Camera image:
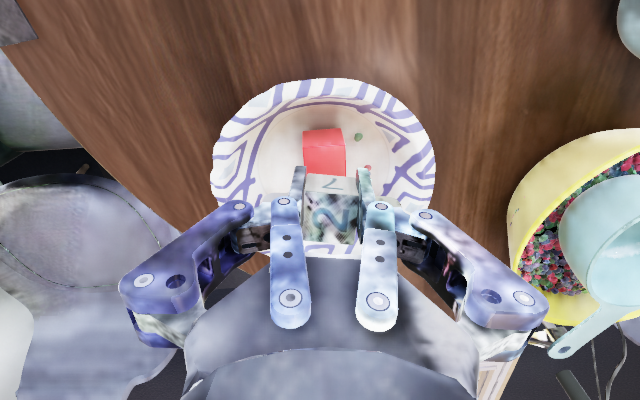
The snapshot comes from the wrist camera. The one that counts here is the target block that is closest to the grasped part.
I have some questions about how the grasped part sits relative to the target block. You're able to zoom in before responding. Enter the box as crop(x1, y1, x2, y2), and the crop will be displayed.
crop(210, 110, 400, 300)
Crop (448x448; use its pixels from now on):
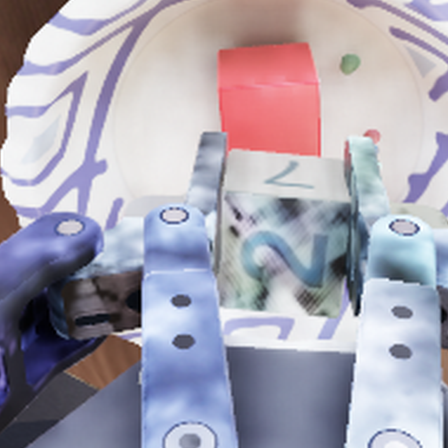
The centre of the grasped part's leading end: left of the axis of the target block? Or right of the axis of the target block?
right
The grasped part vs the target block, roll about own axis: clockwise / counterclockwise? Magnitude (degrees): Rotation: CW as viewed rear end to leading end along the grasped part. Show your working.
Across its leading end, its midline runs from (225, 201) to (339, 212)
Matched to the target block, that would run from (225, 209) to (340, 204)
So it's rolled about 8° clockwise
So: clockwise, 8°
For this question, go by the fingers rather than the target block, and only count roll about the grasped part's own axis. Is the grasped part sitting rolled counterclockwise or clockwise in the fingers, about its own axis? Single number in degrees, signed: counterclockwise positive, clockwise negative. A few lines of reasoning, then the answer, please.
Across its leading end, its midline runs from (225, 201) to (339, 212)
Square in the fingers, that would run from (225, 203) to (339, 209)
So it's rolled about 3° clockwise
So: -3
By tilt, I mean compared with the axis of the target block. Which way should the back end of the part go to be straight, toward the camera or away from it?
Away from the camera, by 11°.
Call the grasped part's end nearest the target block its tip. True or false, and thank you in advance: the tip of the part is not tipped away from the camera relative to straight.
False
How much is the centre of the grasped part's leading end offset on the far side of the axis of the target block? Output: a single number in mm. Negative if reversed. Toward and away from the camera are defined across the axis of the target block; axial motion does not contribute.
-4.9
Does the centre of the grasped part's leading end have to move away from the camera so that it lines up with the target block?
yes
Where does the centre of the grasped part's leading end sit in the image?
(282, 206)
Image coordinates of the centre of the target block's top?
(274, 177)
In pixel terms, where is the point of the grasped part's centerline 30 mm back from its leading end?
(281, 258)
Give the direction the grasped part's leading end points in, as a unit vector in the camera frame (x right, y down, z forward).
[0.03, -0.39, 0.92]
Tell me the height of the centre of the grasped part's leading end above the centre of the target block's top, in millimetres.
23.1 mm
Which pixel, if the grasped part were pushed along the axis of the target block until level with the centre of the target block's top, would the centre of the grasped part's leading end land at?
(276, 162)
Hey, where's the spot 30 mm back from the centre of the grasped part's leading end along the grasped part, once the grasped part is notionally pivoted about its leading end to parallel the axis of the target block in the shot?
(292, 278)
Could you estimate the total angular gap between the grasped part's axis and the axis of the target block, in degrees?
12°
